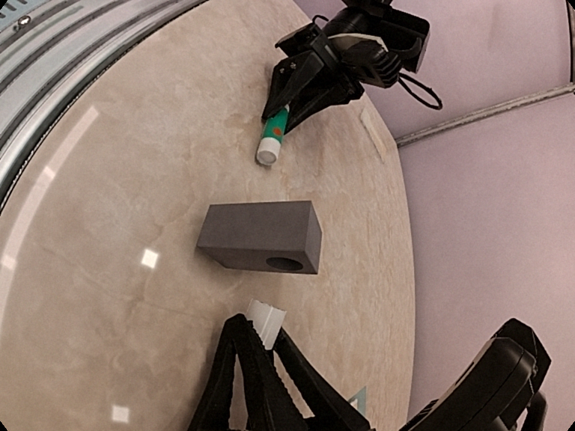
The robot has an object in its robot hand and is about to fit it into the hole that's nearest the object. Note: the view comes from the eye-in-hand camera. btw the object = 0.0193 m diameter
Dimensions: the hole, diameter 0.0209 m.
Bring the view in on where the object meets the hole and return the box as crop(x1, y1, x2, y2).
crop(200, 230, 320, 350)
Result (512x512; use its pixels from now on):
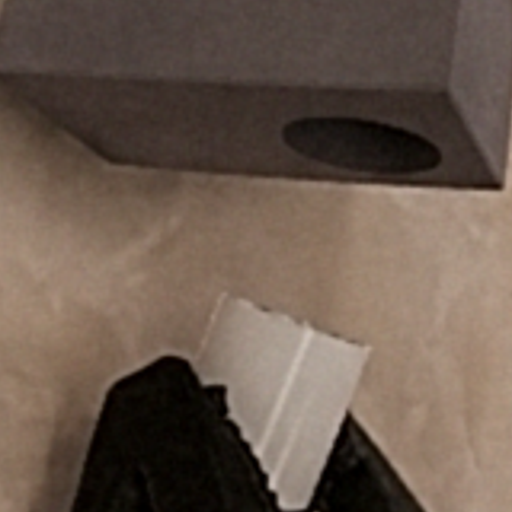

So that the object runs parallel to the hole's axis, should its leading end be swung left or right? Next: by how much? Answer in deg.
left, 11 degrees

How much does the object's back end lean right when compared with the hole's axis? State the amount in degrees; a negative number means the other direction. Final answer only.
-11

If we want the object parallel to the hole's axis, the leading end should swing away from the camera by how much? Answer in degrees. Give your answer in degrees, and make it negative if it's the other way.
+10

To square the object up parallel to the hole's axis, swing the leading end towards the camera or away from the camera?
away

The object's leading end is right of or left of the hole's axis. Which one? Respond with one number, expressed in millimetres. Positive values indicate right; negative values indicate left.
-4.3

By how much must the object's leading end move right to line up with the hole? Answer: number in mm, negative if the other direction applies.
+4.3
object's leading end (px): (295, 321)
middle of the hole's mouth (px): (361, 147)
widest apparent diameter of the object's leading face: 159 px
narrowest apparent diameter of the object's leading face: 5 px
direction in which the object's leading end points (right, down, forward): [0.34, -0.88, 0.34]
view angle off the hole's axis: 71 degrees
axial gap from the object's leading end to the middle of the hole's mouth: 23.5 mm
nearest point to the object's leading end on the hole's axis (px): (330, 325)
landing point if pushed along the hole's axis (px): (327, 145)
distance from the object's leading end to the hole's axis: 4.5 mm
